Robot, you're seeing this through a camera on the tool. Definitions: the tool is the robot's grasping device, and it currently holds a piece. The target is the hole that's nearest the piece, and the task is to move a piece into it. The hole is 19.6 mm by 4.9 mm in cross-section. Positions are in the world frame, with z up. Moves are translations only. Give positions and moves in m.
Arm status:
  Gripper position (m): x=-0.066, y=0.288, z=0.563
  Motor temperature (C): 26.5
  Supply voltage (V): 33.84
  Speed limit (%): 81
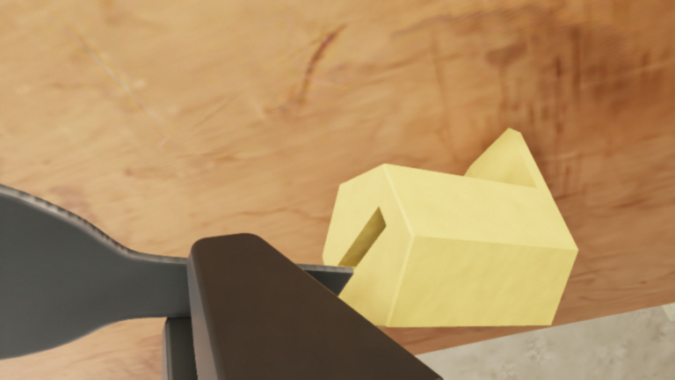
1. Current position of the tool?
x=-0.066, y=0.288, z=0.563
